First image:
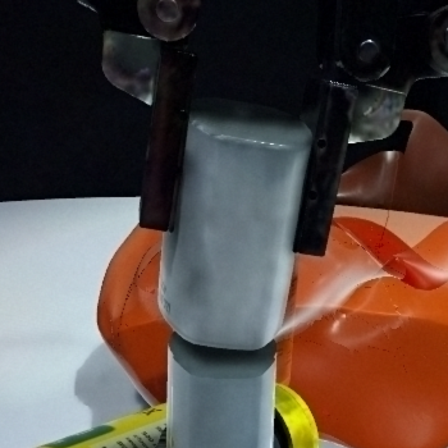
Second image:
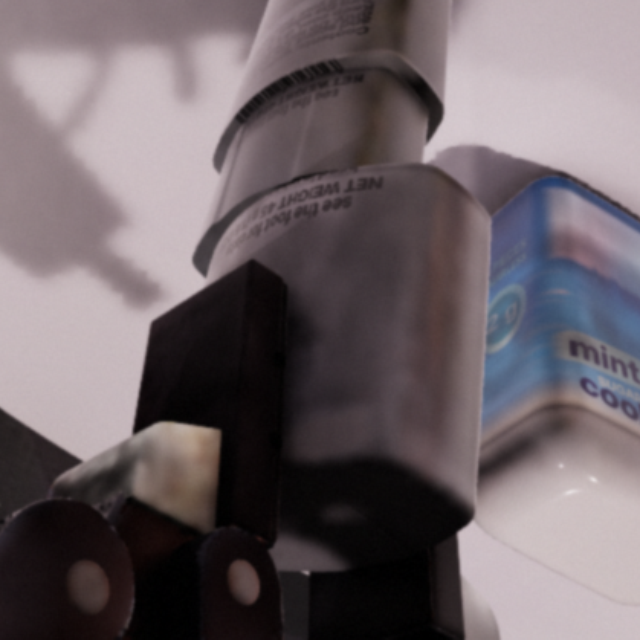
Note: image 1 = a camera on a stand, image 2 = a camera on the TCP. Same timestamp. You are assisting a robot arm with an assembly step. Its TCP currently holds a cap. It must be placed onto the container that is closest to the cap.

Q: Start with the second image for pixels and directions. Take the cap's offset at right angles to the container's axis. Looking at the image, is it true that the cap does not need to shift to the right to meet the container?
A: Yes
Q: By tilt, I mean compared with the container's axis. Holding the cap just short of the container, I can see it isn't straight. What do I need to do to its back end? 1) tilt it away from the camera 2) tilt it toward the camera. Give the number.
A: 2
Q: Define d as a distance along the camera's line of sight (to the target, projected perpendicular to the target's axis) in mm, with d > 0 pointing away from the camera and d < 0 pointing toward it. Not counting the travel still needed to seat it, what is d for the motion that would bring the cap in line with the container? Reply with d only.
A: 8
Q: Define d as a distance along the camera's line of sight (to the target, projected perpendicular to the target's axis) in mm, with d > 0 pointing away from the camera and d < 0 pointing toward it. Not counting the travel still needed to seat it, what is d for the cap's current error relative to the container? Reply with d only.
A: -8
